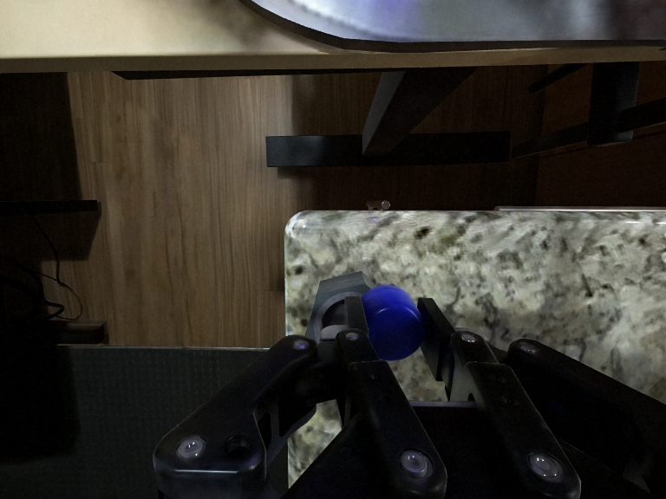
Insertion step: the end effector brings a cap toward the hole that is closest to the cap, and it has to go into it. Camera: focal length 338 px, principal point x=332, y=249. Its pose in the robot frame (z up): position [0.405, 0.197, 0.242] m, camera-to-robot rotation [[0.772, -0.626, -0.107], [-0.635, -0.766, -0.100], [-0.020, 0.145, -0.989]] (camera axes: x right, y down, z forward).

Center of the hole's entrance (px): x=351, y=328
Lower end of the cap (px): x=385, y=313
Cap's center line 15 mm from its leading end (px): x=390, y=327
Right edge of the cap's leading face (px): x=414, y=306
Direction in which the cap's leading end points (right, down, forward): [-0.02, -0.26, 0.97]
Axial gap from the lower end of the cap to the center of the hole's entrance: 3.6 mm
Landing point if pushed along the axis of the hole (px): x=384, y=310

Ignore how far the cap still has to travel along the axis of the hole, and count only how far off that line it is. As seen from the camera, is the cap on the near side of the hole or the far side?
near

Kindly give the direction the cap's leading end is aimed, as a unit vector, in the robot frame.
[0.05, 0.11, -0.99]

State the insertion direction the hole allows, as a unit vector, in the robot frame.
[0.00, 0.00, -1.00]

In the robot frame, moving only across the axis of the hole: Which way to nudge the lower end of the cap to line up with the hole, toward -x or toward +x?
-x

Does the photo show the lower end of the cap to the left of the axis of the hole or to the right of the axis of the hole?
Right

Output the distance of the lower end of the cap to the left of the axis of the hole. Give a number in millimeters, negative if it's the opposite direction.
-18.9

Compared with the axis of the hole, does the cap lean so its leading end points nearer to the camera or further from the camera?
Nearer

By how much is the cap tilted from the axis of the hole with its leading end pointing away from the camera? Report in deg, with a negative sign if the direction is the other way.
-7

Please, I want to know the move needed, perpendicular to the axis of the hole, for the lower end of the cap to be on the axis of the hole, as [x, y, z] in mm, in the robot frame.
[-19.3, 3.5, 0.0]
